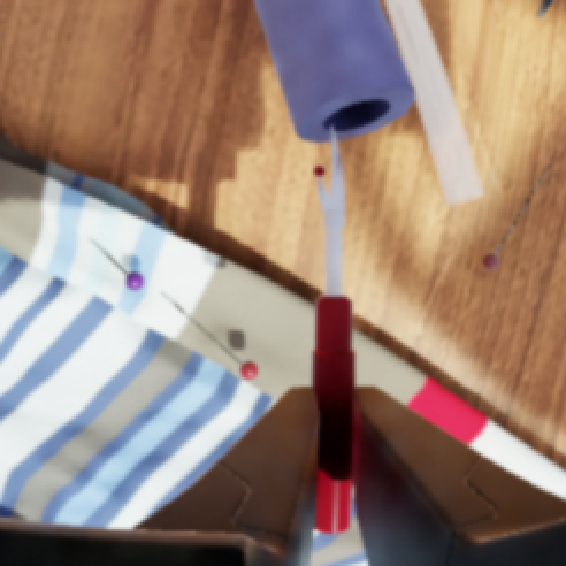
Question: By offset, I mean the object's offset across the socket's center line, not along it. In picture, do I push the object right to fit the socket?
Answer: Yes
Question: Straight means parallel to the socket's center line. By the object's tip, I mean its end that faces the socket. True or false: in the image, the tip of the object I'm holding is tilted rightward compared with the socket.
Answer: True
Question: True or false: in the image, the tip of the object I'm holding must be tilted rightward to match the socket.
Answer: False
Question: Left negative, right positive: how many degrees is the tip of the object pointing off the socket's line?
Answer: 16°
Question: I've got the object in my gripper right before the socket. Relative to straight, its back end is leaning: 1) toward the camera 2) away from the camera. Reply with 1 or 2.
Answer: 2
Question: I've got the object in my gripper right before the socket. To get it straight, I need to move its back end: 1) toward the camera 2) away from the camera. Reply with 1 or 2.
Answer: 1
